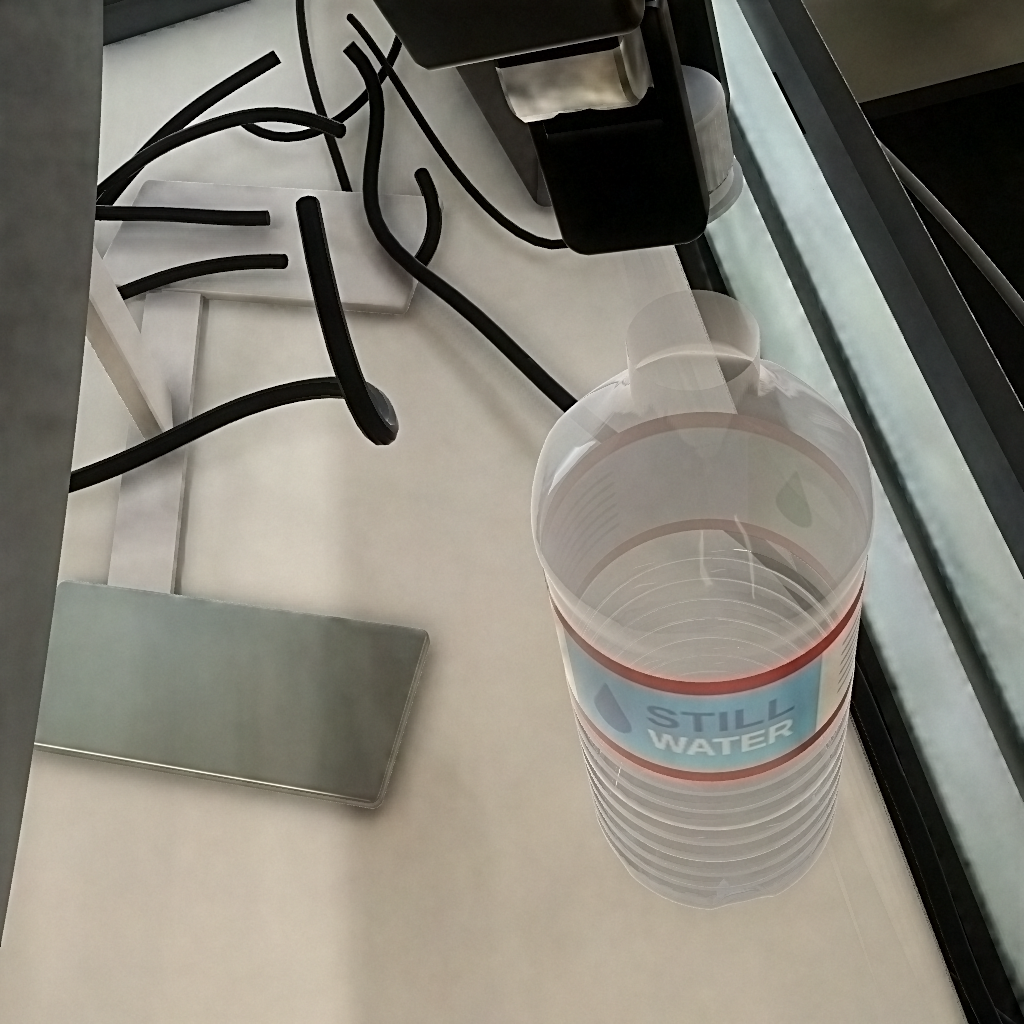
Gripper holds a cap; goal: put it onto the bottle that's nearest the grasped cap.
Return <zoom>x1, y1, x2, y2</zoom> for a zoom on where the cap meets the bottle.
<zoom>450, 70, 890, 510</zoom>
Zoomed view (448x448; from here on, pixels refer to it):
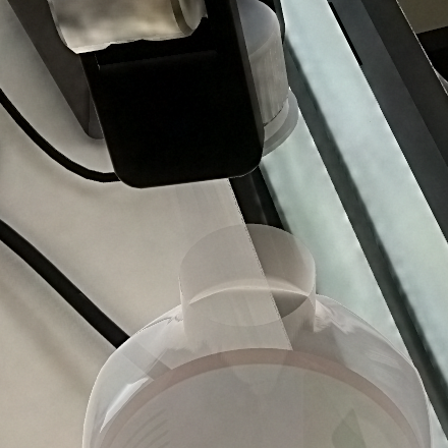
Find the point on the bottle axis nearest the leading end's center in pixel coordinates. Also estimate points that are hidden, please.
[242, 174]
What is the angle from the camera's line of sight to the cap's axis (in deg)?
60°
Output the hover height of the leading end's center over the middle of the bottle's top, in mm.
34.6 mm
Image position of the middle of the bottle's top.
[249, 321]
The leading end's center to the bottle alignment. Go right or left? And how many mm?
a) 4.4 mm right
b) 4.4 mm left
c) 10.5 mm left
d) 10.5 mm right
a
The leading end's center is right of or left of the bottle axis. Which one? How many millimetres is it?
Left, 4.4 mm
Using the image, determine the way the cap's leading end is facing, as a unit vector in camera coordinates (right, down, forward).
[0.24, 0.72, 0.66]
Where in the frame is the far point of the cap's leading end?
[210, 84]
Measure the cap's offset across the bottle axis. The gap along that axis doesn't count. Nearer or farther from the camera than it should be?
farther
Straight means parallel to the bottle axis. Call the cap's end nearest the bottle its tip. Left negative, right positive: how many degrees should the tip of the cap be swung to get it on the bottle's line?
-6°
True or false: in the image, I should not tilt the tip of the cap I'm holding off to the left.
False
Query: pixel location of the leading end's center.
[210, 129]
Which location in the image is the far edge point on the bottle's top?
[245, 269]
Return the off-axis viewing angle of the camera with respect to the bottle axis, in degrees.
40°
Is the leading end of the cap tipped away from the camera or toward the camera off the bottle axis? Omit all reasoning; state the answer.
Toward
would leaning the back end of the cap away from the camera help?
no
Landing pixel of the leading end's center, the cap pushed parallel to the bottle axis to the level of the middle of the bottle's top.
[220, 277]
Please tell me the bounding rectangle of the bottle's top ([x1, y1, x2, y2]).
[179, 269, 319, 376]
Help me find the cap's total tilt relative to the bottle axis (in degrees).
13°
